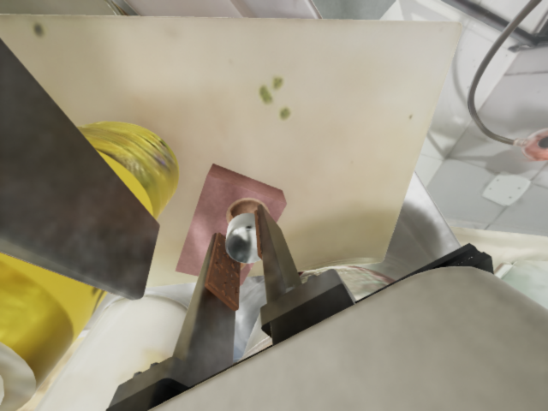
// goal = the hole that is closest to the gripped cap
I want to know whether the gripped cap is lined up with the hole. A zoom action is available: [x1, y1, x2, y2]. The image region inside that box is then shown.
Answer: [210, 160, 310, 260]
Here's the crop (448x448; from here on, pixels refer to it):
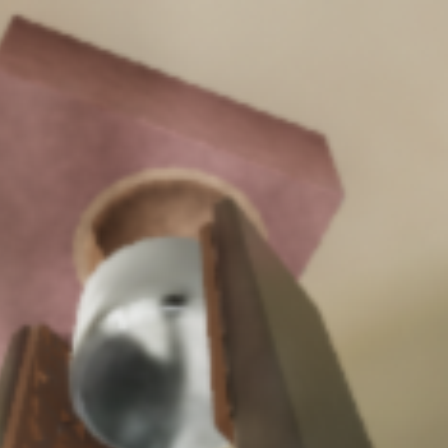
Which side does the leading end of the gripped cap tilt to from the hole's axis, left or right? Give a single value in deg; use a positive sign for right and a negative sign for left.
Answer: -1
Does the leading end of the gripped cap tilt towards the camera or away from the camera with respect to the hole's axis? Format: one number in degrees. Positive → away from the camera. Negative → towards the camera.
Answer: 4
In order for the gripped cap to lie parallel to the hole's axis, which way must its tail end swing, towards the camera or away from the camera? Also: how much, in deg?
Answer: 4° away
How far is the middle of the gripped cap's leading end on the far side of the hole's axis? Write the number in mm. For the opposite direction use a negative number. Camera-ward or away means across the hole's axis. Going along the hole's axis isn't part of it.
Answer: 2.2
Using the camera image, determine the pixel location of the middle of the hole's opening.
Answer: (172, 254)
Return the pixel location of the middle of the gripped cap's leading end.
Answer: (170, 316)
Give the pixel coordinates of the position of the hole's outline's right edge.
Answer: (257, 253)
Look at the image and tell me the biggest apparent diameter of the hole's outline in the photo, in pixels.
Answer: 173
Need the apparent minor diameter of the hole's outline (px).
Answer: 145
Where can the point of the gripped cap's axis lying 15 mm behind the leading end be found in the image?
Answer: (171, 370)
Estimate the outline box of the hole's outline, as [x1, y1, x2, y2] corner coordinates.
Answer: [84, 178, 257, 323]
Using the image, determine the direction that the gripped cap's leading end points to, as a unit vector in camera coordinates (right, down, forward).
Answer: [-0.12, -0.43, 0.89]
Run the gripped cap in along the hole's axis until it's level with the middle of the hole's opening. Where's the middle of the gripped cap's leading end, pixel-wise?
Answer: (171, 264)
